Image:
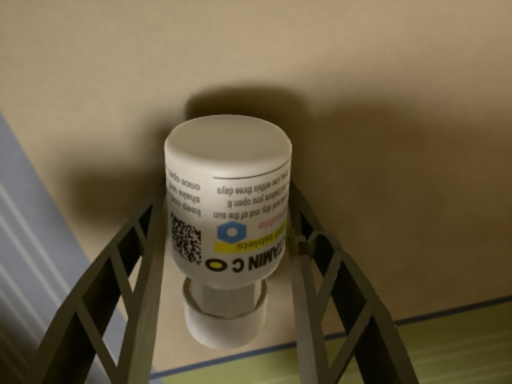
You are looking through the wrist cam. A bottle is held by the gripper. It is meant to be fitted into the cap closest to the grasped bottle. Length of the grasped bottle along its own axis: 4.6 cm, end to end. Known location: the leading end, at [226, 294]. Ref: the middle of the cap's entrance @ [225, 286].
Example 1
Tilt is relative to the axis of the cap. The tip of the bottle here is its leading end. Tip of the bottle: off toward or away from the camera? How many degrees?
Toward, 6°
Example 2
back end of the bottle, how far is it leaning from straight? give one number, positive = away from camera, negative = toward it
+6°
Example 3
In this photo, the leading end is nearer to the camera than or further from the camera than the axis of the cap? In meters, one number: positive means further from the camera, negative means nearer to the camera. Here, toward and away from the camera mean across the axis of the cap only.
-0.0050
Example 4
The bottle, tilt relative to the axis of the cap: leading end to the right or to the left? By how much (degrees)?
0 degrees
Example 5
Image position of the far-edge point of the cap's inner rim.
[225, 261]
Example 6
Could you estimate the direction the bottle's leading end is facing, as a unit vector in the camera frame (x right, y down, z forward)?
[-0.03, 0.87, 0.50]
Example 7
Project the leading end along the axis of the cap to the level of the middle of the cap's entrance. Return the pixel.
[226, 299]
